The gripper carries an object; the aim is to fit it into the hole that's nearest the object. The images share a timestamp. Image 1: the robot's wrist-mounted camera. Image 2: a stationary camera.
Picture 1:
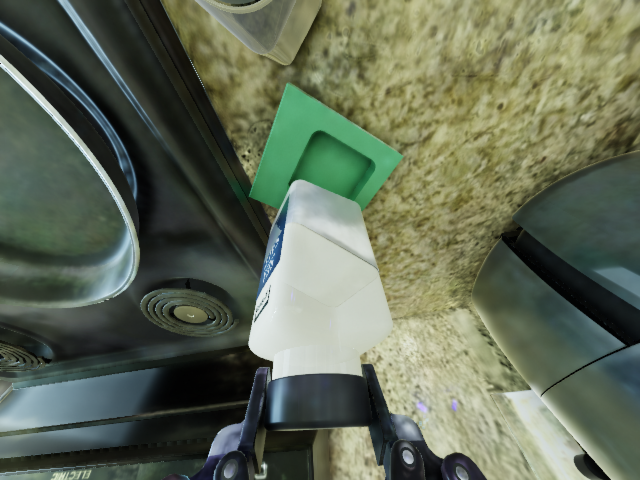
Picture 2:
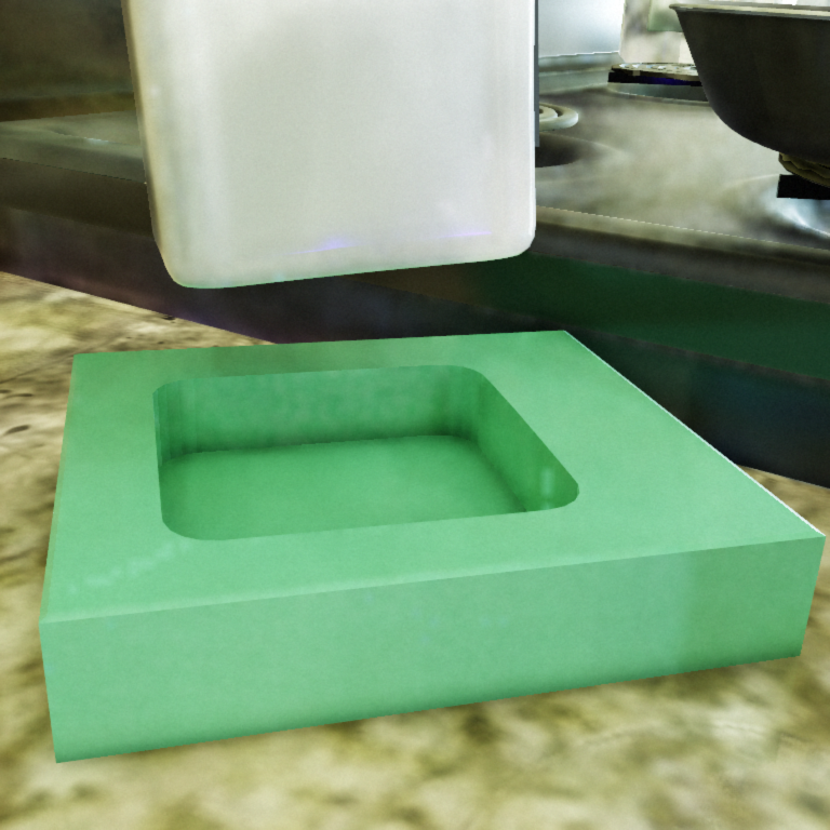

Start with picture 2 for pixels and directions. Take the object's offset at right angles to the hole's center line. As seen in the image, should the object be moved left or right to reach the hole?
Right
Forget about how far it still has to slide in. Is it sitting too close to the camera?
No
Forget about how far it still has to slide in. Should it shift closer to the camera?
Yes
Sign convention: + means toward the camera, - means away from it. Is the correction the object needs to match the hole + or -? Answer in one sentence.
The correction is +.
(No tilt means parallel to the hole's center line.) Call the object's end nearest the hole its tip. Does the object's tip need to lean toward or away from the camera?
It needs to lean away from the camera.
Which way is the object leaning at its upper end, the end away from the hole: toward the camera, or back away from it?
Back away from it
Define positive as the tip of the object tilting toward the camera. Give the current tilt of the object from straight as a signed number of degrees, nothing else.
6
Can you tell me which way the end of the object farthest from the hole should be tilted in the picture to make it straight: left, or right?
Right
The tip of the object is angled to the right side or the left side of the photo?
It is angled to the right side.
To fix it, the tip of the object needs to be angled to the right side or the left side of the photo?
It needs to be angled to the left side.
